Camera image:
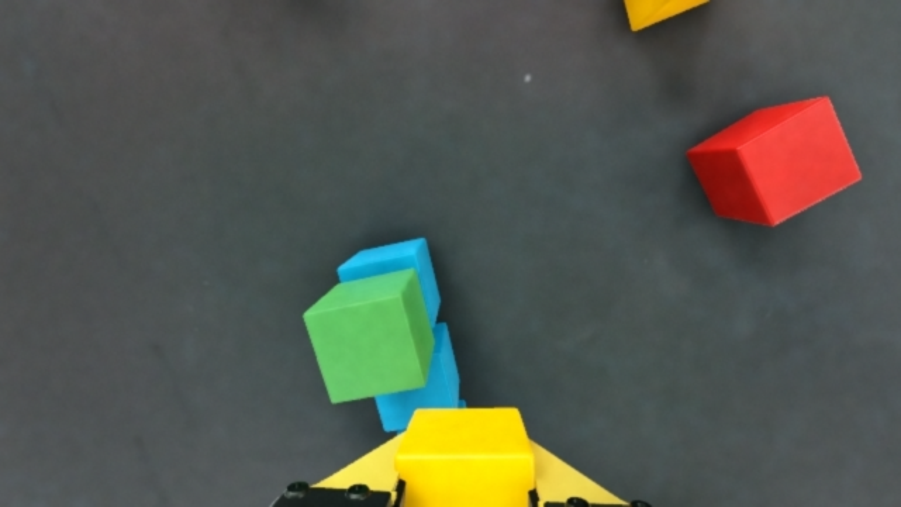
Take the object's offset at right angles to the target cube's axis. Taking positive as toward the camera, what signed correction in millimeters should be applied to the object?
-6.0 mm

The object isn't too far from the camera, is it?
No, it isn't.

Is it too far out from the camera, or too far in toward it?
Too far in toward the camera, 6.0 mm.

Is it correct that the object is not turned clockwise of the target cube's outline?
No

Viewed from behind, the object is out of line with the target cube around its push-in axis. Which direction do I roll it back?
Counterclockwise

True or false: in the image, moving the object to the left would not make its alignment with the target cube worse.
True

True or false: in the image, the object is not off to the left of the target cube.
True

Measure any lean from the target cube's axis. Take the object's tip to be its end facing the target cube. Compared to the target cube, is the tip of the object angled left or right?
Right.

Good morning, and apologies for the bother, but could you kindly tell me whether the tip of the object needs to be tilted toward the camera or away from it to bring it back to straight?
Toward

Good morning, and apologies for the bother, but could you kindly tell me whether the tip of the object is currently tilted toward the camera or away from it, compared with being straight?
Away
